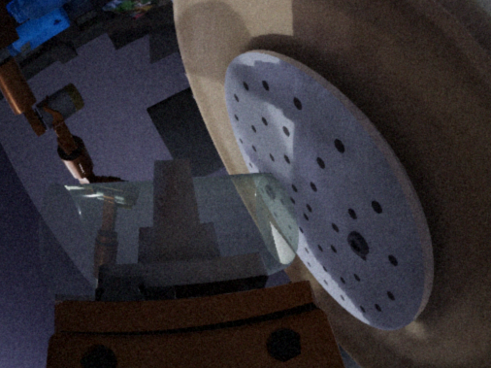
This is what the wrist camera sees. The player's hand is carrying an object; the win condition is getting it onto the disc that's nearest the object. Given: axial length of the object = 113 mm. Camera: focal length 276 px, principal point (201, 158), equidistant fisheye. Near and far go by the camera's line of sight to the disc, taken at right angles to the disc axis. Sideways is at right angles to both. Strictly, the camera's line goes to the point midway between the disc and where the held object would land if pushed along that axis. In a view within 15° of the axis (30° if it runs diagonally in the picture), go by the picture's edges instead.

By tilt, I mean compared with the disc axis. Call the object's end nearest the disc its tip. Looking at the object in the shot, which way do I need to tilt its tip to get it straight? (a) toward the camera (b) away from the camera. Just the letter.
a

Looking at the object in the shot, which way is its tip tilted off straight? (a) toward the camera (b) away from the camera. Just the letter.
b

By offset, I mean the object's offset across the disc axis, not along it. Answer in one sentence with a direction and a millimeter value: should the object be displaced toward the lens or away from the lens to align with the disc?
It should be displaced 9 mm toward the lens.

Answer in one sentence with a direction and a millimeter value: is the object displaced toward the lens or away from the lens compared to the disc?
It is displaced 9 mm away from the lens.

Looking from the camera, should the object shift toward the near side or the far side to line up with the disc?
Near side

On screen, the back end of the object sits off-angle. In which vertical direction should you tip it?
Down

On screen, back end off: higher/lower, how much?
Higher, 16°
